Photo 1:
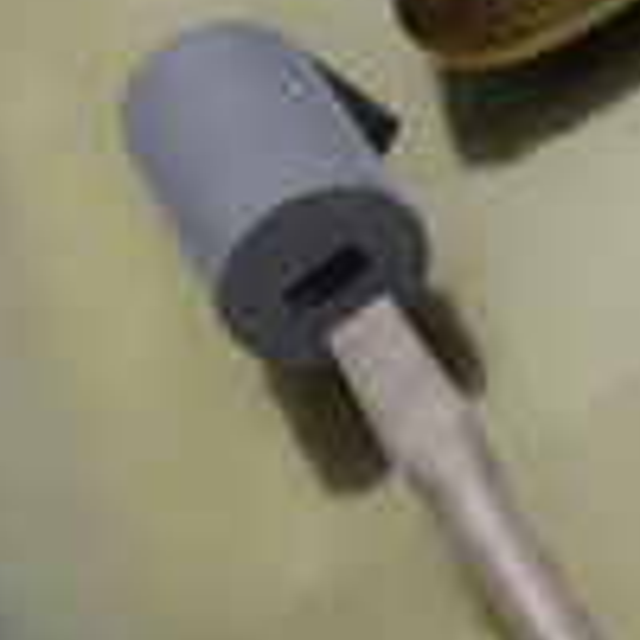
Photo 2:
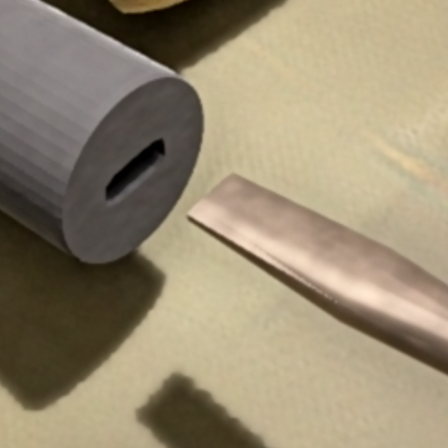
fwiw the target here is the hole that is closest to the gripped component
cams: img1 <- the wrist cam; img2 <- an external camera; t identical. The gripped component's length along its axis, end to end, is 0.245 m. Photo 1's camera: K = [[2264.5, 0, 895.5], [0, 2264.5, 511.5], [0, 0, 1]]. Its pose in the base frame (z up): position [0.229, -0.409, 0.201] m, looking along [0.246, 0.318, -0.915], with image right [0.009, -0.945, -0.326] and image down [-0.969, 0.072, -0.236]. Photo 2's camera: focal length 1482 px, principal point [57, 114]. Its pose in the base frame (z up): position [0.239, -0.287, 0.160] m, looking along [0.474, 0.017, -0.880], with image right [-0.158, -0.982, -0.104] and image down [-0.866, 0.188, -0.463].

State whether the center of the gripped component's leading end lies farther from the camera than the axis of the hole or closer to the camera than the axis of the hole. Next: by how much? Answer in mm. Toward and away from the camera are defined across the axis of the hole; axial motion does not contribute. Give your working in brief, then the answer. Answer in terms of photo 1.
Photo 1: leading end at [358, 319], hole at [327, 279]
Photo 2: leading end at [210, 196], hole at [135, 171]
Let g be the gap along the axis, d the offset away from photo 1's camera, and s the offset to the right in photo 1
s ≈ 0.5 mm
In photo 1 it looks 4.5 mm out along the axis: 0.64 g + 0.77 d = 4.5
In photo 2 it looks -1.6 mm across the axis (down is positive): 0.62 d - 0.79 s = -1.6
Solving: g = 9.4 mm, d = -1.9 mm
Final answer: closer, 1.9 mm
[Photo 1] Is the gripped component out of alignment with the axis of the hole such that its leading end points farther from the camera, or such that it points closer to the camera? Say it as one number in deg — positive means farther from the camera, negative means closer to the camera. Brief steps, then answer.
If it were straight, the gripped component would be seen about 41° from end-on
It's seen about 40° from end-on
Its tail end leans 41 - 40 = 1° closer to the camera, so its leading end points farther from the camera
Final answer: 1
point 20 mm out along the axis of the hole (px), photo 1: [404, 404]
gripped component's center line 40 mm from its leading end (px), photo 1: [531, 595]
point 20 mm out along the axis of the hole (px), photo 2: [295, 267]
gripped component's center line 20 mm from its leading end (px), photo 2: [385, 295]
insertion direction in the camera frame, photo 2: [-0.70, -0.41, 0.58]
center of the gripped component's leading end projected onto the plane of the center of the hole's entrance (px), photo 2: [138, 154]
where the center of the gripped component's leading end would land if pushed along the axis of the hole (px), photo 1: [323, 263]
